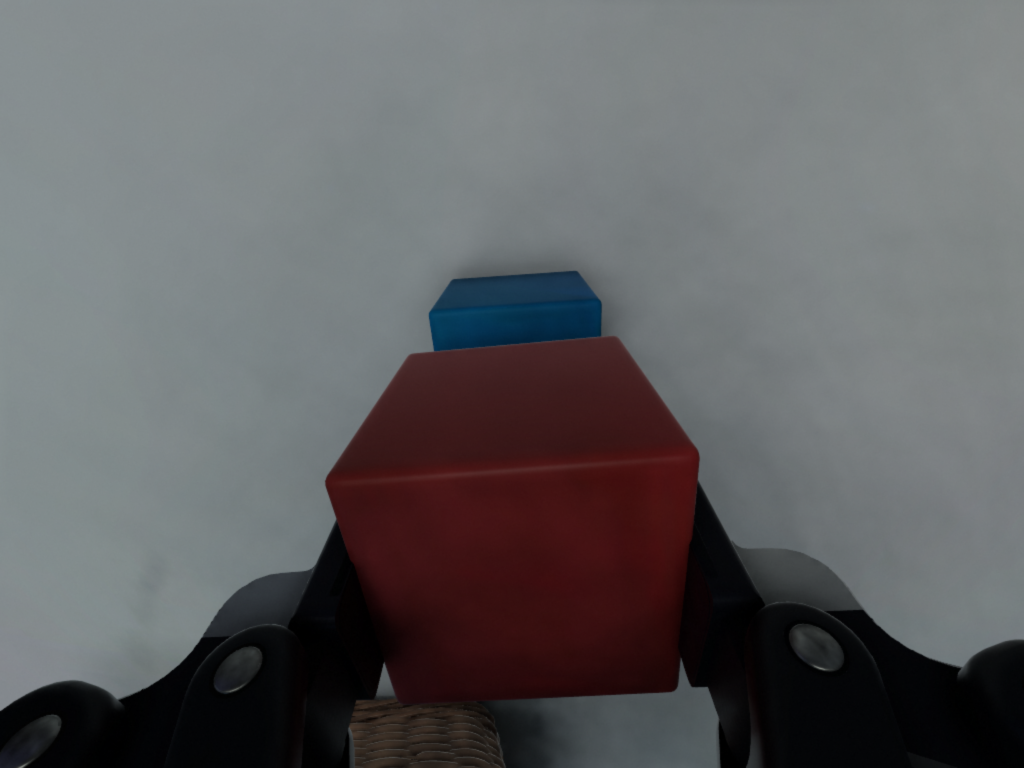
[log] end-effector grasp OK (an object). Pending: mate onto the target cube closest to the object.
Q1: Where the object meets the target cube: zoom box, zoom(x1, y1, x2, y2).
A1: zoom(210, 140, 760, 690)
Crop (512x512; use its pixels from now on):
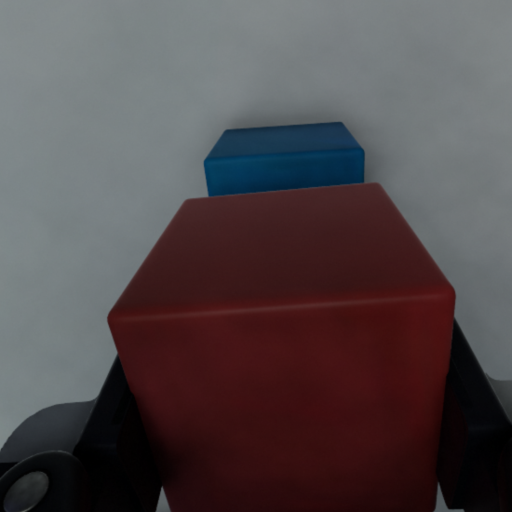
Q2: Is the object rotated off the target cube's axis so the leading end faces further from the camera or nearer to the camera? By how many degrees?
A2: 0 degrees
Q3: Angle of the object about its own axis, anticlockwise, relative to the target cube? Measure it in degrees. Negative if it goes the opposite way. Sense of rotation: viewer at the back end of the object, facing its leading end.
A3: +2
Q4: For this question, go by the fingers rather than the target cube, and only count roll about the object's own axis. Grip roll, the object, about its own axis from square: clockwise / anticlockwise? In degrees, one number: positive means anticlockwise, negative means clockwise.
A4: +1
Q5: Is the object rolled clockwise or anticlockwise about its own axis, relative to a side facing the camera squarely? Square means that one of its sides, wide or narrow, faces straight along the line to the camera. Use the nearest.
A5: anticlockwise
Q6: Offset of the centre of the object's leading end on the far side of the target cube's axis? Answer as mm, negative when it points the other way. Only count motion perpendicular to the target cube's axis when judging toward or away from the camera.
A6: +2.3
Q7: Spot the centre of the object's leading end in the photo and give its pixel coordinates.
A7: (289, 274)
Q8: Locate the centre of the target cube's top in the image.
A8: (288, 228)
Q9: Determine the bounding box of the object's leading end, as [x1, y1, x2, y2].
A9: [183, 179, 380, 350]
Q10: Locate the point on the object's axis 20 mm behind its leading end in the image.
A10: (290, 318)
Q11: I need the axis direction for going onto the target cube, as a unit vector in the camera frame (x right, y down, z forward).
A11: [0.00, -0.41, 0.91]
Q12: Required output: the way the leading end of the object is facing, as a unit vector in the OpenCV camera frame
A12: [0.01, -0.41, 0.91]
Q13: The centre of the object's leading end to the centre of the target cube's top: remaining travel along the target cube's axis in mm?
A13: 24.9 mm
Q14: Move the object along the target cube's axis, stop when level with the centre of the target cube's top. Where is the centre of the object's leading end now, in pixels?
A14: (288, 234)
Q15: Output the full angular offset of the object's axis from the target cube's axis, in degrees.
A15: 1 degree
